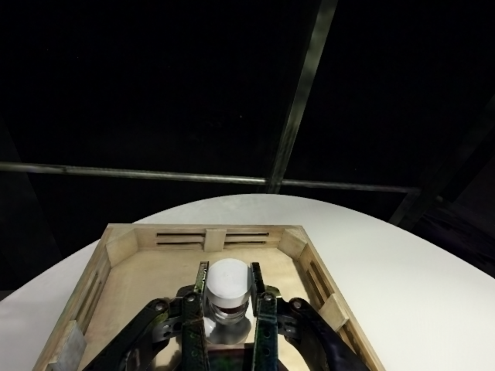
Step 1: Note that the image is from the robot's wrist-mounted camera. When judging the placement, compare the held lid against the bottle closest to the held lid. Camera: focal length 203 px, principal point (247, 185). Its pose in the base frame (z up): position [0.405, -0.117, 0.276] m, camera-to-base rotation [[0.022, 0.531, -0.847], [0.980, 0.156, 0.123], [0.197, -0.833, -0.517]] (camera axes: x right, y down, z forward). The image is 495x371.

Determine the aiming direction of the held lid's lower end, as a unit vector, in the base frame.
[0.10, 0.12, -0.99]

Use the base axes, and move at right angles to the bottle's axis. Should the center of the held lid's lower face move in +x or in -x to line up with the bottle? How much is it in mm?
+x, 0.3 mm

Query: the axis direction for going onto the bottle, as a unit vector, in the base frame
[0.00, 0.00, -1.00]

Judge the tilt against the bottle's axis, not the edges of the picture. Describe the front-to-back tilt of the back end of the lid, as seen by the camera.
Leaning away from the camera

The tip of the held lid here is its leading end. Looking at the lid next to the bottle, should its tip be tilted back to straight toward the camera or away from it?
Its tip should be tilted back away from the camera.

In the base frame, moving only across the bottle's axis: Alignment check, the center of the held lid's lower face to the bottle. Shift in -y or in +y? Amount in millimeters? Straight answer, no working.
+y, 2.9 mm

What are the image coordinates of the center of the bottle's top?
(230, 294)

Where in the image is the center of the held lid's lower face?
(229, 285)

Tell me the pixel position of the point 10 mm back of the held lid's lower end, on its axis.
(229, 277)

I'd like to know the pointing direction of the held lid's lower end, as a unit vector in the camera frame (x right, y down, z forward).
[-0.08, 0.89, 0.44]

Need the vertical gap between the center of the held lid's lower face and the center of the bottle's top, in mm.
13.3 mm

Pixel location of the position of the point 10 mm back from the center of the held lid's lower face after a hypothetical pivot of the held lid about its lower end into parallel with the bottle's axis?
(230, 278)

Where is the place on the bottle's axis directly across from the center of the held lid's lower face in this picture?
(232, 286)
